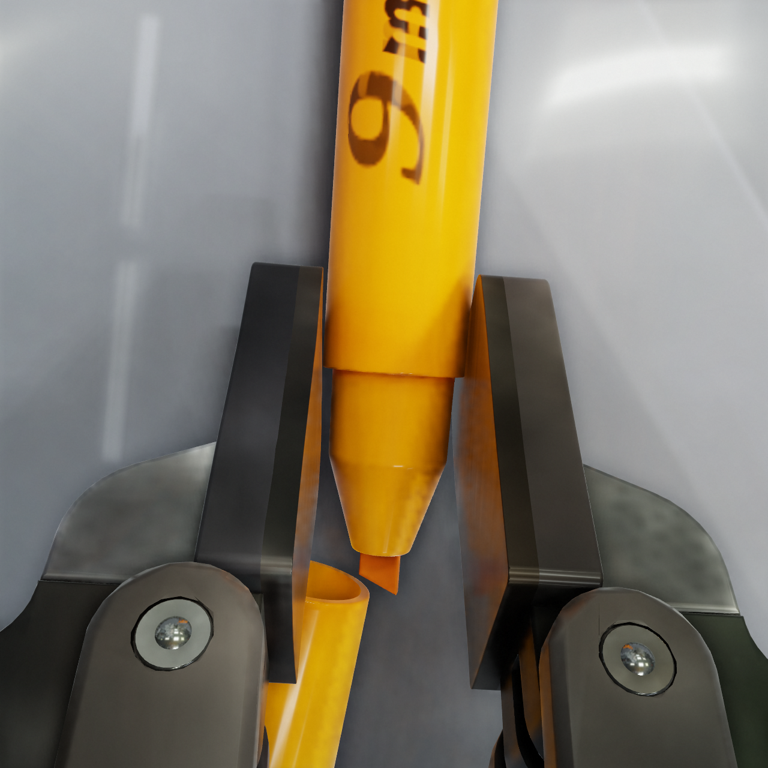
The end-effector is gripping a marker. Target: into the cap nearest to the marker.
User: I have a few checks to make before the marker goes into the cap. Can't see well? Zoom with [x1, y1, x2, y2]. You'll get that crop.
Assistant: [200, 358, 610, 768]
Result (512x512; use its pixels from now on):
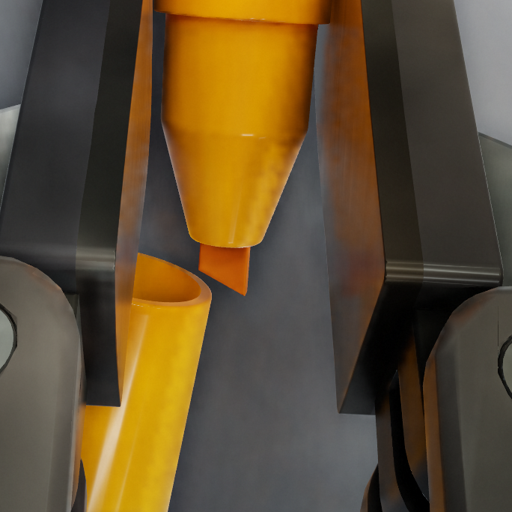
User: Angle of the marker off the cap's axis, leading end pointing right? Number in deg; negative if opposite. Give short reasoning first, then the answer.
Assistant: Leading end at x=228, y=291
20 mm back along its center line: x=243, y=81
If it were straight, that would be at x=280, y=88
The difference has a component of 37.9 px left
At about 10.65 px/mm, that's 37.9 / 10.65 = 3.6 mm
Its rear end leans asin(3.6 / 20) = 10° that way, so its leading end points right
Answer: 10
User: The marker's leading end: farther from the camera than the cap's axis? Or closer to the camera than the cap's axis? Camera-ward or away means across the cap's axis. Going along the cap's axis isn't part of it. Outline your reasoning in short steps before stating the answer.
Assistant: Leading end at x=228, y=291, cap at x=133, y=274
Gap along the axis ≈ 1.5 mm
Pushed straight in, it lands at x=224, y=306
Its miss has a component of 7.9 px closer to the camera
Scale that way ≈ 3.21 px/mm
Offset = 7.9 / 3.21 = 2.5 mm
Answer: Closer
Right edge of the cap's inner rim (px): x=201, y=292
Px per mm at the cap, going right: 10.2
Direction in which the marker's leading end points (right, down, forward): [-0.07, 1.00, 0.05]
